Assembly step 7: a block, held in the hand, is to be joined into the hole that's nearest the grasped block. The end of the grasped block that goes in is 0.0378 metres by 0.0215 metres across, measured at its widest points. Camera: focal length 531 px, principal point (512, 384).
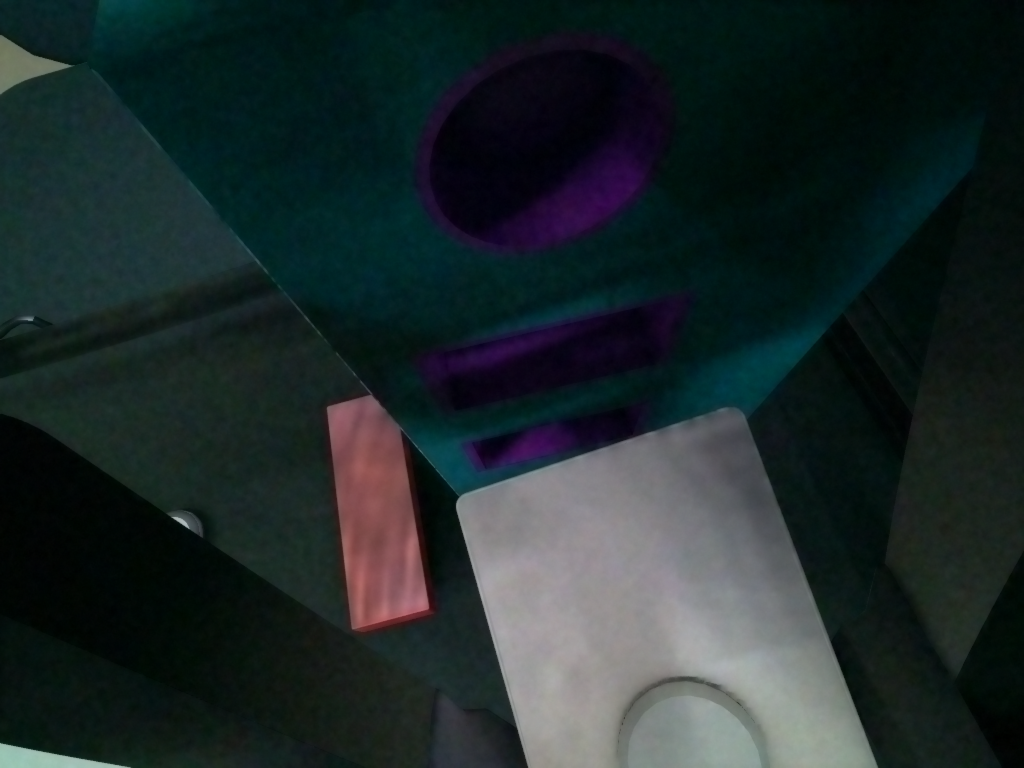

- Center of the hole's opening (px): (554, 360)
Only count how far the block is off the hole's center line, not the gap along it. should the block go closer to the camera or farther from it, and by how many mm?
farther from the camera, 4.1 mm
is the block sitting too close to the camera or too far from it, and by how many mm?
too close to the camera, 4.1 mm
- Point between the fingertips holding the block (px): (694, 746)
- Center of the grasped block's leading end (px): (595, 449)
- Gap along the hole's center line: 17.5 mm
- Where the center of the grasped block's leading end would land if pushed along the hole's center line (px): (565, 346)
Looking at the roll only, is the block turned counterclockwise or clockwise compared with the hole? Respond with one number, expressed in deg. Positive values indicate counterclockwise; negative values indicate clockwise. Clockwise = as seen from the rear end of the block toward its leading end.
8
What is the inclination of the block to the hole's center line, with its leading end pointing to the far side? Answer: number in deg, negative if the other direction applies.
-13
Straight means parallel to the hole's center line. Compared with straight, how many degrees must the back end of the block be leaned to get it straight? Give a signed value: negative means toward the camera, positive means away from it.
-13°
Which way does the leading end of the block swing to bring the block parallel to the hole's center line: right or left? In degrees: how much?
1 degree right
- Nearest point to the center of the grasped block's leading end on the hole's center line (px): (582, 460)
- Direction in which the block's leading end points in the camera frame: [-0.27, -0.94, 0.21]
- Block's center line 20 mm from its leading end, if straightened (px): (637, 594)
